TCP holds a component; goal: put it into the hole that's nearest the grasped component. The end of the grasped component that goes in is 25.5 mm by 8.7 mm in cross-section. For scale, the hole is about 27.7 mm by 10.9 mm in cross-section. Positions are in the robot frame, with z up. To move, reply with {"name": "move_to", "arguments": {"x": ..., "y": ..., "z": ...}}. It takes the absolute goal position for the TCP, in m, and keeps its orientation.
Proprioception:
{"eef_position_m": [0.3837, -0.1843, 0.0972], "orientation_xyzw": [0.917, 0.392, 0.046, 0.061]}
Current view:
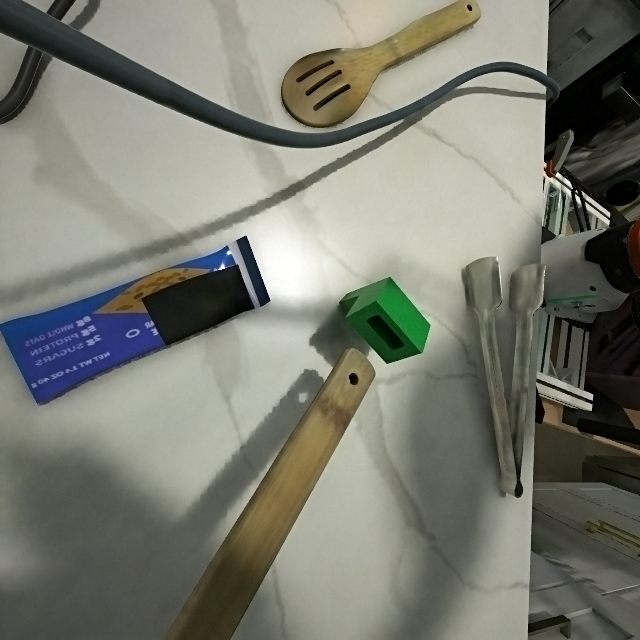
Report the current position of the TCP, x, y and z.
[0.3837, -0.1843, 0.0972]
